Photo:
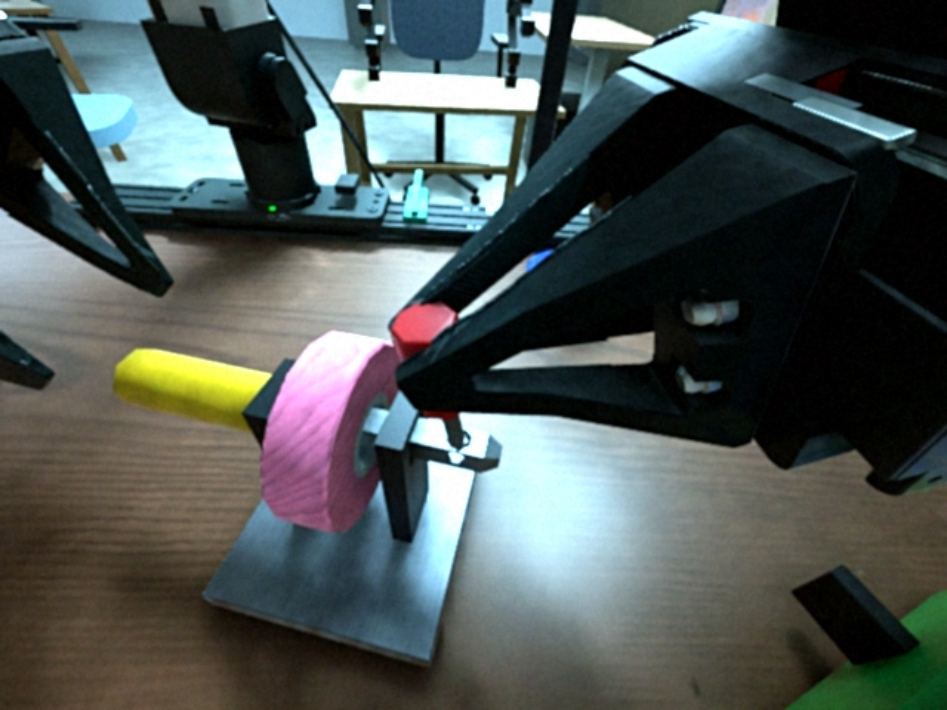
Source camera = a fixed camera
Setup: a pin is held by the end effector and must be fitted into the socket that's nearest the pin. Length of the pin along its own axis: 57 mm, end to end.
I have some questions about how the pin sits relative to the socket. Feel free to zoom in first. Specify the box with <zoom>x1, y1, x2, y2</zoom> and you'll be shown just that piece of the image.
<zoom>380, 390, 530, 540</zoom>
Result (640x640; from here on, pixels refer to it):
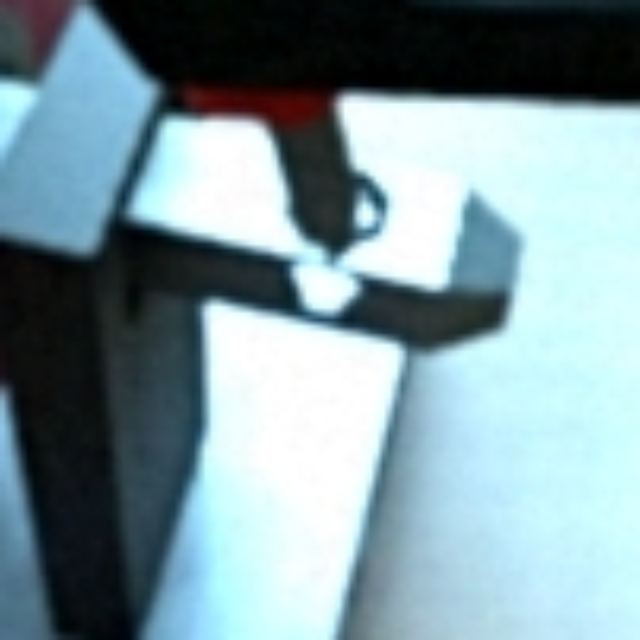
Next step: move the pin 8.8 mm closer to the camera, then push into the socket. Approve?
No. That move goes the wrong way. Tilt the pin's rear end 10.6° right, pivoting on its leading end. Shift the pin 8.8 mm farther from the camera. Then push it straight in.
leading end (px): (338, 249)
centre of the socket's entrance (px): (336, 207)
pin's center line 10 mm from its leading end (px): (318, 178)
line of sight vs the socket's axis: 33.4°
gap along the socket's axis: 7.8 mm
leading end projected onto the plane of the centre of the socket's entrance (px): (334, 301)
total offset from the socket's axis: 8.8 mm
